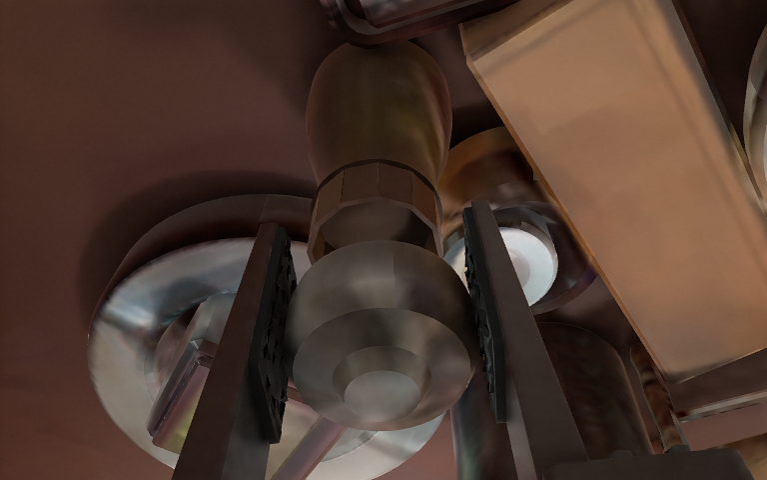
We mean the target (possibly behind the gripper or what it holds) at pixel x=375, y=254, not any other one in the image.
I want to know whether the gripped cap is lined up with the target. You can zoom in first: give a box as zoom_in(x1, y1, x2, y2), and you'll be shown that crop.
zoom_in(250, 110, 600, 460)
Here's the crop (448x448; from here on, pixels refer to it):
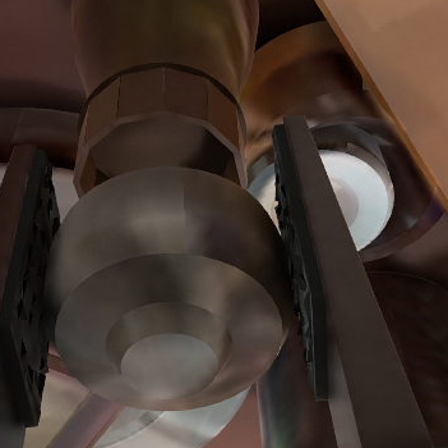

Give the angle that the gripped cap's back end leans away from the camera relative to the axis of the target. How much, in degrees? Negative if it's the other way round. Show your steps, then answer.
If it were straight, the gripped cap would be seen about 41° from end-on
It's seen about 42° from end-on
Its back end leans 42 - 41 = 1° away from the camera, so its leading end points towards the camera
Final answer: +1

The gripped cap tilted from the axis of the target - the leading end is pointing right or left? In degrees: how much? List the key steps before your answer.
Leading end at (167, 256)
20 mm back along its center line: (168, 338)
If it were straight, that would be at (165, 336)
The difference has a component of 3.1 px right
At about 6.09 px/mm, that's 3.1 / 6.09 = 0.5 mm
Its back end leans asin(0.5 / 20) = 1° that way, so its leading end points left
Final answer: left, 1°

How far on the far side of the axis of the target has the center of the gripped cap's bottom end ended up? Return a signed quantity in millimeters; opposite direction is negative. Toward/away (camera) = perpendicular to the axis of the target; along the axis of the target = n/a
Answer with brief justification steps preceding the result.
Leading end at (167, 256), target at (160, 184)
Gap along the axis ≈ 30.1 mm
Pushed straight on, it lands at (168, 160)
Its miss has a component of 24.5 px towards the camera
Scale that way ≈ 3.89 px/mm
Offset = 24.5 / 3.89 = 6.3 mm
Final answer: -6.3
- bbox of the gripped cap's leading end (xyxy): [53, 165, 280, 334]
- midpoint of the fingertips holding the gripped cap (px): (165, 183)
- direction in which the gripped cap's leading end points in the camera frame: [-0.02, -0.60, 0.80]
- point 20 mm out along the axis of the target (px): (158, 246)
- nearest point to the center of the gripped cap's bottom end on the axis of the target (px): (157, 281)
